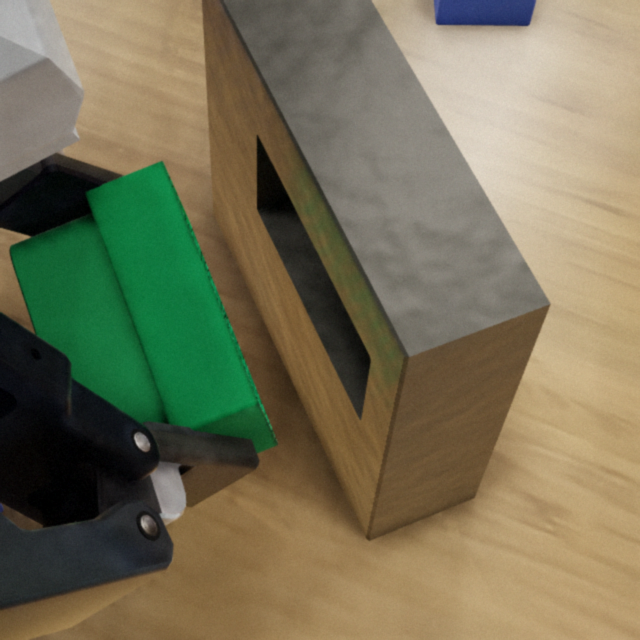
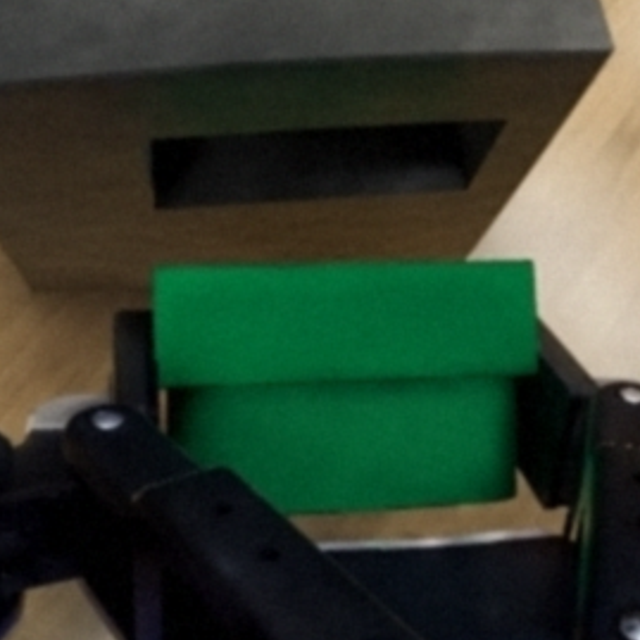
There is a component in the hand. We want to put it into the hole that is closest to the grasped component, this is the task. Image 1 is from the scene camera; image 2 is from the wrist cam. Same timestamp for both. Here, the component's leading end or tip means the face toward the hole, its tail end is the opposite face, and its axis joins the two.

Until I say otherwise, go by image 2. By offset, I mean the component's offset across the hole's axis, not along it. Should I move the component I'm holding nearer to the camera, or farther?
I should move it farther.
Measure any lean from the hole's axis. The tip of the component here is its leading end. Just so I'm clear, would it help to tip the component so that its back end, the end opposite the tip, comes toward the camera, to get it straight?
Yes
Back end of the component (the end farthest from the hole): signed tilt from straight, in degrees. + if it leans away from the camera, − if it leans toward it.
9.8°
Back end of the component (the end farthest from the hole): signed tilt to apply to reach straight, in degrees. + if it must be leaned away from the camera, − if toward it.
-9.8°
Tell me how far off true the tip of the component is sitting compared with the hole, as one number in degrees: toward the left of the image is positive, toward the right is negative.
-4.0°
